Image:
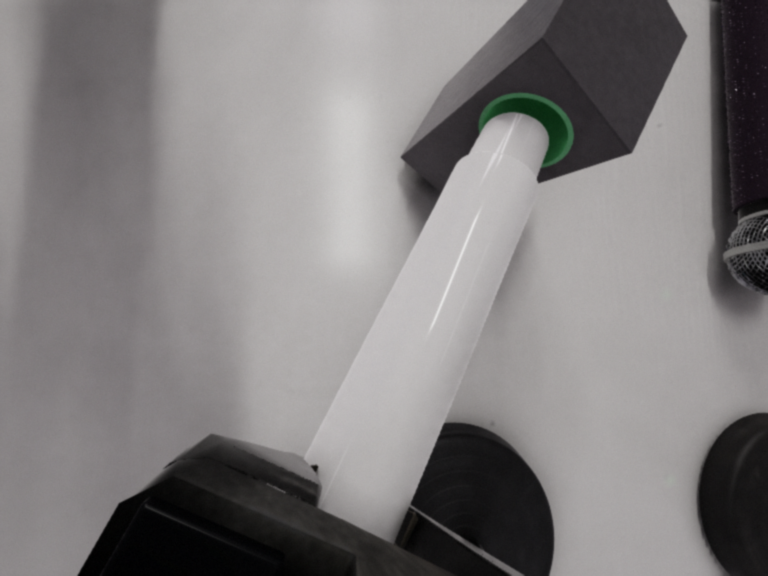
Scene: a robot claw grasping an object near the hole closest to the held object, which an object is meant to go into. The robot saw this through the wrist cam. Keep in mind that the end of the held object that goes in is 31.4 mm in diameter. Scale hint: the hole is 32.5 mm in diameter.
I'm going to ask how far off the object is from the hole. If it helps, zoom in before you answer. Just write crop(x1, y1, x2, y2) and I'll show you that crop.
crop(260, 0, 730, 470)
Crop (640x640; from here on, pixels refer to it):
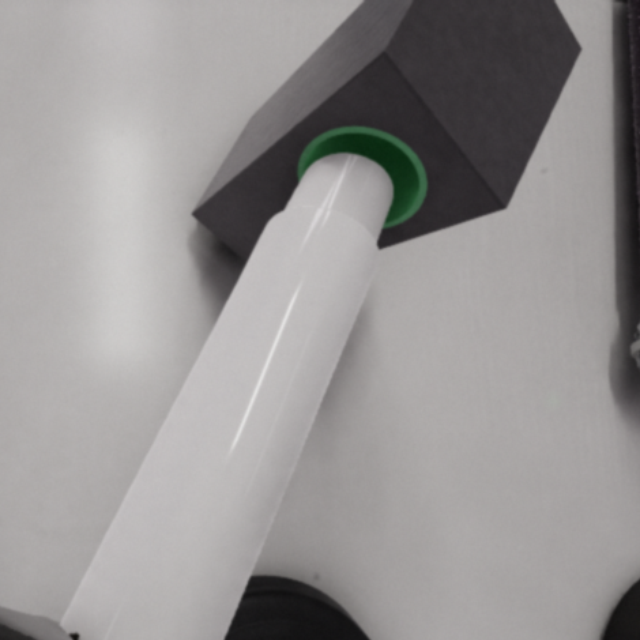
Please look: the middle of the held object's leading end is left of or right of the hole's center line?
Left
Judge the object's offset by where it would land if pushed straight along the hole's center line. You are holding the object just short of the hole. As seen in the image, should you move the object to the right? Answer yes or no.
Yes
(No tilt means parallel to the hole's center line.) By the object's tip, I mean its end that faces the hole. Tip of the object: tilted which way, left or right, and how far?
3.4° to the left
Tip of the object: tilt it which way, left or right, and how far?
3.4° to the right
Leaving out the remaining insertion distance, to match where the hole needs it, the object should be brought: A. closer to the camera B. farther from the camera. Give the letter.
B
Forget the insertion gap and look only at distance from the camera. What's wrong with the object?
Too close to the camera.
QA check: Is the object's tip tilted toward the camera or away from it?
The tip is tilted 1.9° away from the camera.
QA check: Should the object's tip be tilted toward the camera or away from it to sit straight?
The tip should be tilted 1.9° toward the camera.
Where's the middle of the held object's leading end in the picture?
x=346, y=189
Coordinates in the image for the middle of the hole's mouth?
x=357, y=184
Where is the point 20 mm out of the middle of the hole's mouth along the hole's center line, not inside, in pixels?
x=326, y=239
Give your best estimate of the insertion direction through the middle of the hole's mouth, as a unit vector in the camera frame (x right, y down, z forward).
[0.50, -0.85, 0.16]
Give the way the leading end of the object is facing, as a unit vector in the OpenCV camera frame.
[0.45, -0.87, 0.20]
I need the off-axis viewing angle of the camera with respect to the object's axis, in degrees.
47.1°
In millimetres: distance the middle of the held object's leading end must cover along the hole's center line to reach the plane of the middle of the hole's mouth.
4 mm
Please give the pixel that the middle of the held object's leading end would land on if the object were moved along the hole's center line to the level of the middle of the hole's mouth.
x=353, y=177
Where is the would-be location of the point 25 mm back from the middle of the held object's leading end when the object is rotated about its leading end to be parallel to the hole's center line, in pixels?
x=307, y=260
